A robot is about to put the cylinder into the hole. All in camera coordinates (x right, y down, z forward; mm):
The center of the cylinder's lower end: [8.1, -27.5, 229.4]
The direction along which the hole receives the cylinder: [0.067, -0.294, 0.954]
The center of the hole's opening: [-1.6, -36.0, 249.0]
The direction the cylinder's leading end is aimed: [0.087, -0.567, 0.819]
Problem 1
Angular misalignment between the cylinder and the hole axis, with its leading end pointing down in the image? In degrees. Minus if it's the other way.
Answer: -17
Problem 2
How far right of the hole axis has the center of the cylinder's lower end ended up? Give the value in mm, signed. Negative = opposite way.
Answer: 11
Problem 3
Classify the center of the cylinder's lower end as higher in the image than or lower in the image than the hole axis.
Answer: Lower
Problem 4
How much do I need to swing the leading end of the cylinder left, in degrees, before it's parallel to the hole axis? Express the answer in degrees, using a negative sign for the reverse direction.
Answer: 1
